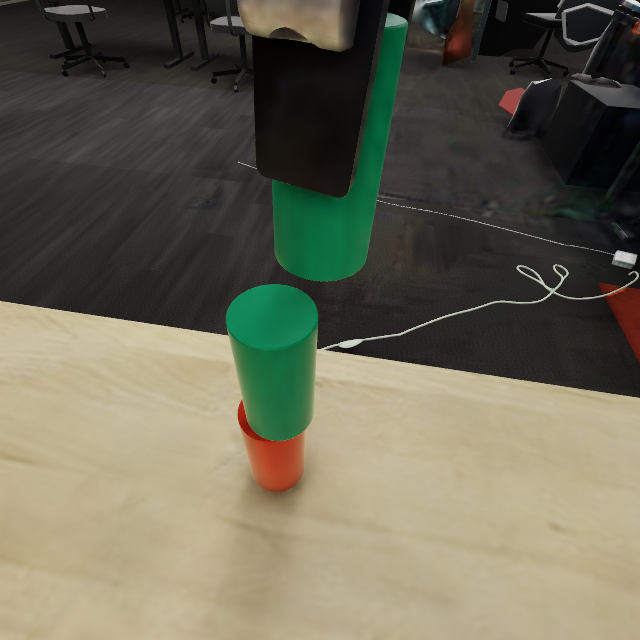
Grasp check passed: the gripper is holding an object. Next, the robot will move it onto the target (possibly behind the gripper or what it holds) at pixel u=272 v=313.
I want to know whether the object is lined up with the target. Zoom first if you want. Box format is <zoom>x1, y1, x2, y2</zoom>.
<zoom>150, 40, 480, 370</zoom>
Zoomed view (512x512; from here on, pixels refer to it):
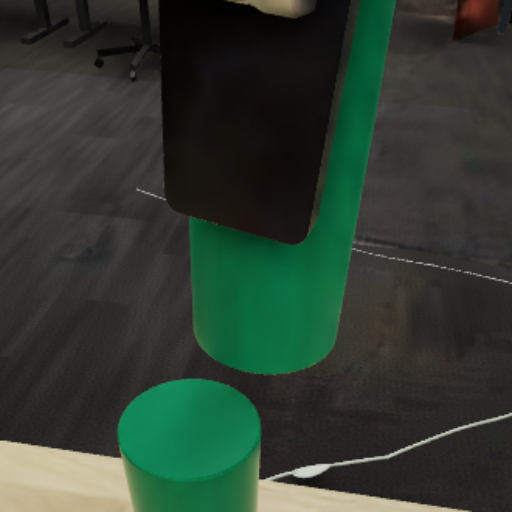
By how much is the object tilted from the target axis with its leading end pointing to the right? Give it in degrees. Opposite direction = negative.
-1.4
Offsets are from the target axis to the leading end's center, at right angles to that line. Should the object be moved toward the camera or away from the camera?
toward the camera
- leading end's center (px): (265, 329)
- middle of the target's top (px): (189, 424)
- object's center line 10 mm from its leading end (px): (268, 287)
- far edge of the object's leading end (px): (261, 290)
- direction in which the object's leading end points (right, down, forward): [-0.06, 0.69, 0.72]
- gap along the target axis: 0.013 m
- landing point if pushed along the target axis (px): (263, 378)
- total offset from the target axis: 0.021 m
